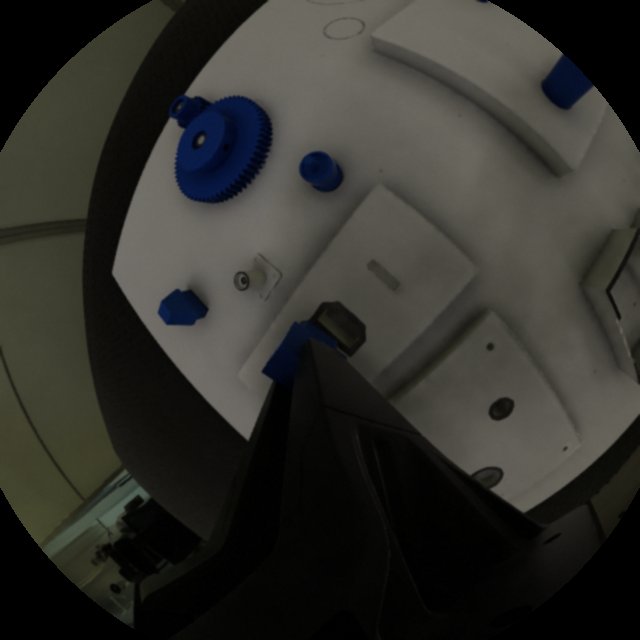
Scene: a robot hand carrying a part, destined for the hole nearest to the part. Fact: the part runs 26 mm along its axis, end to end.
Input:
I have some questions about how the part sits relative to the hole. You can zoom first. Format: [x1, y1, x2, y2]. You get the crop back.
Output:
[250, 280, 380, 410]
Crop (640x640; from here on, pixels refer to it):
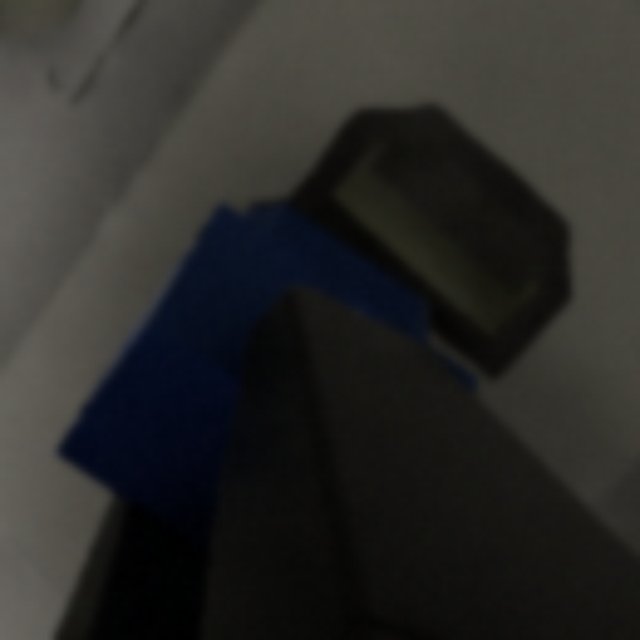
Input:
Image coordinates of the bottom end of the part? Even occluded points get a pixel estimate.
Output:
[329, 282]
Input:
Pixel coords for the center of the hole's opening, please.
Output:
[444, 229]
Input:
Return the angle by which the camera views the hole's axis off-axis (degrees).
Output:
22°
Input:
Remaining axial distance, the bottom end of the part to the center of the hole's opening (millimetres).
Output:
11.9 mm
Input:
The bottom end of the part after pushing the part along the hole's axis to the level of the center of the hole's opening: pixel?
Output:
[376, 238]
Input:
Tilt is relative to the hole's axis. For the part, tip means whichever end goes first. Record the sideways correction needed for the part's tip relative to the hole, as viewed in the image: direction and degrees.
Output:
Right, 10°
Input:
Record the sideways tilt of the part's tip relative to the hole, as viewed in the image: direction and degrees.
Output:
Left, 10°
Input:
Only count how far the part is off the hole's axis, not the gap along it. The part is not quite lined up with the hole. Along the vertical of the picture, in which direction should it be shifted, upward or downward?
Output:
Upward
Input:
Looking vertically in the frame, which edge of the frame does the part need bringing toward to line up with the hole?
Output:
The top edge
